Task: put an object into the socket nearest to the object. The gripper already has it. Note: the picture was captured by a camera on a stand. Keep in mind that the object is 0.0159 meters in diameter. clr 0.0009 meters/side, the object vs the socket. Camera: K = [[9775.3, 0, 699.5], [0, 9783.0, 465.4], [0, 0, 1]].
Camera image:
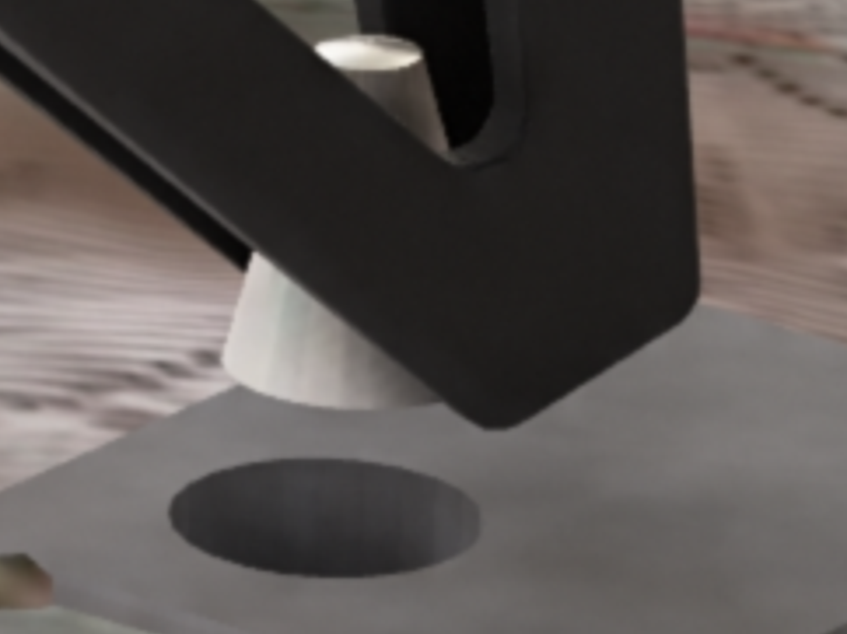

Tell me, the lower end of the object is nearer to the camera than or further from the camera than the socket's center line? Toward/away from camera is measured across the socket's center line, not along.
further

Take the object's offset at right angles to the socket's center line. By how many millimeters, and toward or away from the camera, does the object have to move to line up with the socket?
2.5 mm toward the camera.

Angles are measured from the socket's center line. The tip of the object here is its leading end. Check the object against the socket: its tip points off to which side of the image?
Right

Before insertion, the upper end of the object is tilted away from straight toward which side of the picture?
Left
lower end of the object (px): (364,362)
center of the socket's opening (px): (326,517)
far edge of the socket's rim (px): (329,457)
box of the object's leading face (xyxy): [221, 310, 507, 416]
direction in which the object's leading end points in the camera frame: [-0.02, 0.93, 0.38]
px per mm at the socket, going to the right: 17.9
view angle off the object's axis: 68.3°
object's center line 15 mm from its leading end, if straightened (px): (374,109)
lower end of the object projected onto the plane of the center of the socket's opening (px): (359,501)
